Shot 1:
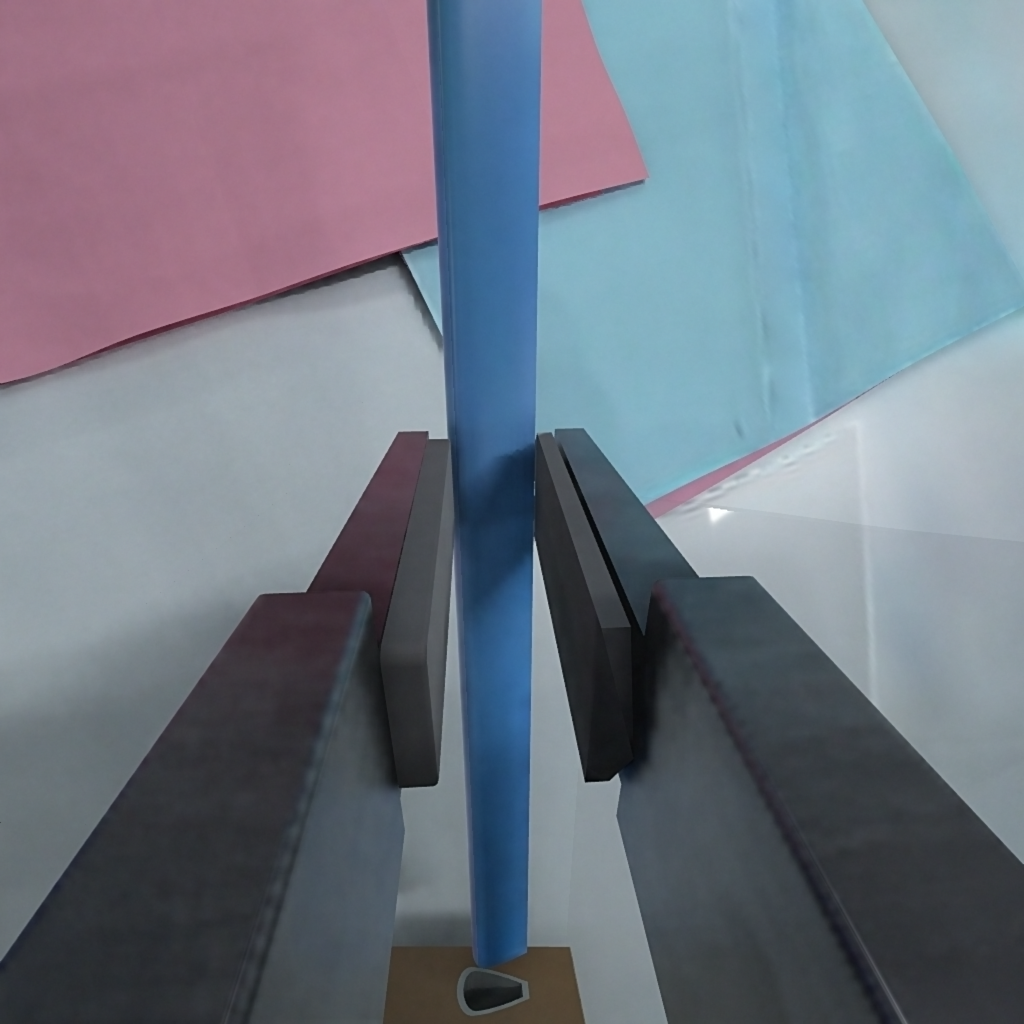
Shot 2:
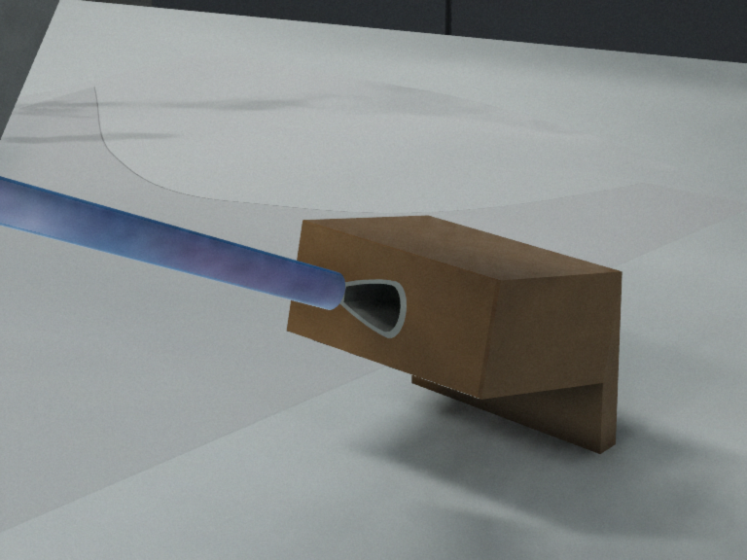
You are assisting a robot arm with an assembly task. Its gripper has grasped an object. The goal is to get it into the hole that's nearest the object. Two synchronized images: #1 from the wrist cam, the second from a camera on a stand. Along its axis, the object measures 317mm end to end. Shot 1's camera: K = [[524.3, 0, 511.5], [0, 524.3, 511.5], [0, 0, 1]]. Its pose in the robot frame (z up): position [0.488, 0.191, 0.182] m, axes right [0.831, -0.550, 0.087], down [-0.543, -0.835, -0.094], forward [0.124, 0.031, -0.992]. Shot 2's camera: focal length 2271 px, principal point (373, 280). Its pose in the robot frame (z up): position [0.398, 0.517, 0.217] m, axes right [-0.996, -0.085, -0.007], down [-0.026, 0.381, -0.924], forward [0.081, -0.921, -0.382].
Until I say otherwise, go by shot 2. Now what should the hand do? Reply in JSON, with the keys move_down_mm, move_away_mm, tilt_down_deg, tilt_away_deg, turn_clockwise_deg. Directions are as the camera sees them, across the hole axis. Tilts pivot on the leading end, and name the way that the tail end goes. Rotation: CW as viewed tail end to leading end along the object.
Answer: {"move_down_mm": 4.2, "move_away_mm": 1.5, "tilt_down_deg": 11, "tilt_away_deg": 10, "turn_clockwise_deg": 0}
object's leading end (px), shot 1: (499, 948)
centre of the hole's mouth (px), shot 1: (492, 990)
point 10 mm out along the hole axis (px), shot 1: (496, 956)
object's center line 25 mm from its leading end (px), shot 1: (498, 880)
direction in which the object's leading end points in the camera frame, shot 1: [0.00, 0.93, 0.38]
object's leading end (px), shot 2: (317, 286)
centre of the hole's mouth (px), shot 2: (372, 303)
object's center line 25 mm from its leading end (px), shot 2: (245, 266)
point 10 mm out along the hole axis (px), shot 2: (338, 305)
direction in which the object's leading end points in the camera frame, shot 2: [0.52, 0.15, 0.84]
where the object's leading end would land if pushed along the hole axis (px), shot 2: (376, 282)
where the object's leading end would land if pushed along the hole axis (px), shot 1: (492, 1009)
